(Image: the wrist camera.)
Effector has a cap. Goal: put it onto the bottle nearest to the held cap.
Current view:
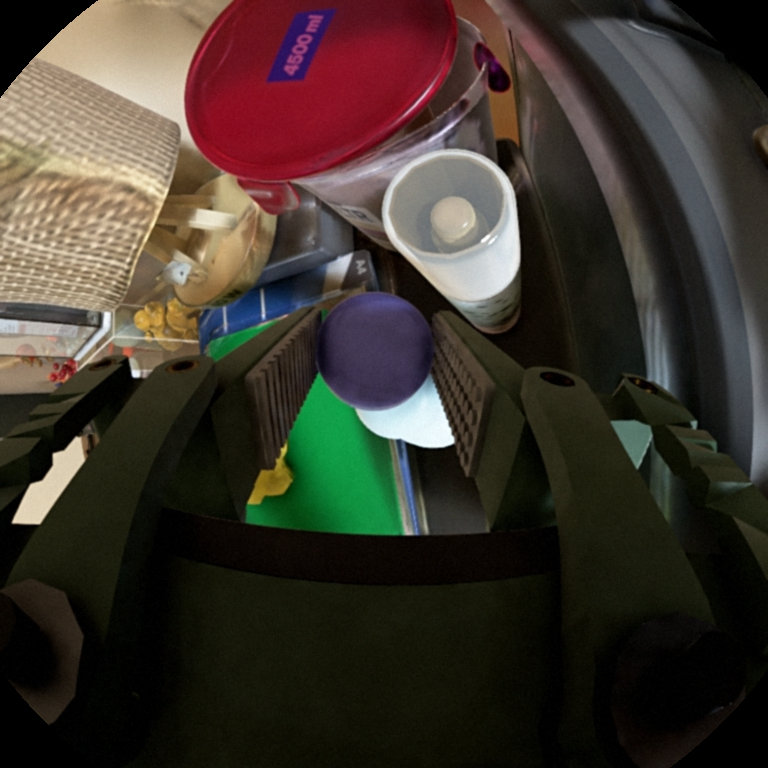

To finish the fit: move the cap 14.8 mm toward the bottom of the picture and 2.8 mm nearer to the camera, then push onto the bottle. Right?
Not yet. Swing the cap's rear end 11.7 degrees toward the bottom of the picture and 25.9 degrees further from the camera, pivoting on its leading end. Then make that move, and push it straight on.
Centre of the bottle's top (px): (392, 393)
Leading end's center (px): (374, 356)
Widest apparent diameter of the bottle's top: 92 px
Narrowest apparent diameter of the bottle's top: 85 px
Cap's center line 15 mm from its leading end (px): (374, 345)
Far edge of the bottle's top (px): (351, 393)
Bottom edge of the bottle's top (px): (393, 439)
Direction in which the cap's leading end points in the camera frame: [-0.04, 0.18, 0.98]
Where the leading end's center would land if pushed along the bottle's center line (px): (385, 357)
